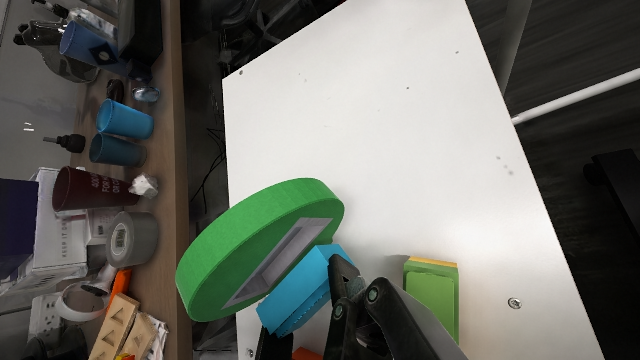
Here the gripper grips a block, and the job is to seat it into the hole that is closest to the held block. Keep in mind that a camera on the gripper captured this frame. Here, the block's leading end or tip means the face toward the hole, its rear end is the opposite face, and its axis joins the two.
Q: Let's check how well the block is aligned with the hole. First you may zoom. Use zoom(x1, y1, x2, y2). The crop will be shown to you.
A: zoom(200, 170, 380, 350)
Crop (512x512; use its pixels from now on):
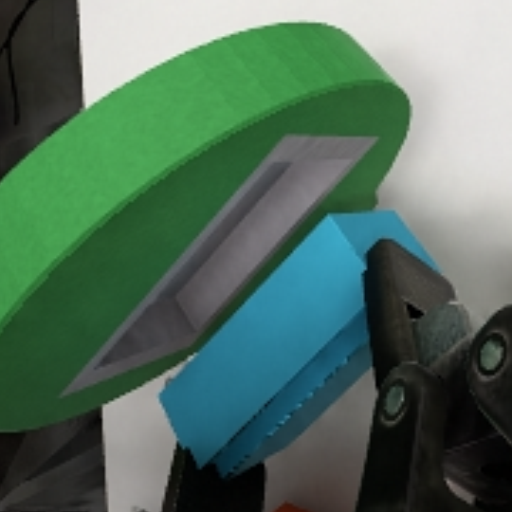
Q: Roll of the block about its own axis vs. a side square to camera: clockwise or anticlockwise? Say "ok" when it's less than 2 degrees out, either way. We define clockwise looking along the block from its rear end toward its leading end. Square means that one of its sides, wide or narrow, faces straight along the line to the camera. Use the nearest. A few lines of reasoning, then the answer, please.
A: Across its leading end, its midline runs from (202, 379) to (364, 211)
Square to the camera, that would run from (163, 383) to (384, 223)
So it's rolled about 34° anticlockwise
=> Anticlockwise
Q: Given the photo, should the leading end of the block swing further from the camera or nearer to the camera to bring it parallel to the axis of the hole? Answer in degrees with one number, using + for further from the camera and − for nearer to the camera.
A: -3
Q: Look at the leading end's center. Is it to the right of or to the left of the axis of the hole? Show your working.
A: Leading end at (280, 299), hole at (229, 259)
Gap along the axis ≈ 14.3 mm
Pushed straight in, it lands at (247, 252)
Its miss has a component of 18.7 px to the right
Scale that way ≈ 4.19 px/mm
Offset = 18.7 / 4.19 = 4.5 mm
=> Right
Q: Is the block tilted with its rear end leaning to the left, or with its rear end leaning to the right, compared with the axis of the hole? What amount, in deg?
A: 3 degrees left
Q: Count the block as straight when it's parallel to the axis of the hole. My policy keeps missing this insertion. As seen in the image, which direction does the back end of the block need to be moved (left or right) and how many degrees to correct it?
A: Right, 3 degrees
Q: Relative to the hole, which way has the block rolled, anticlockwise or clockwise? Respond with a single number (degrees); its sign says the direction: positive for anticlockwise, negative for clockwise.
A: 0
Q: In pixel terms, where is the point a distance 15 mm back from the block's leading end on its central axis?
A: (313, 354)
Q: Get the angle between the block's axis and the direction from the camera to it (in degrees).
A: 74
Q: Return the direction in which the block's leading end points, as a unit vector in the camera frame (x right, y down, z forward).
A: [-0.57, -0.65, 0.51]
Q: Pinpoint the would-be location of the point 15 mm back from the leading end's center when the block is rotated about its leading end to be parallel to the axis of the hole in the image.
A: (316, 352)
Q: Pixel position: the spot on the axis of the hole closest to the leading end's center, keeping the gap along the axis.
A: (262, 307)
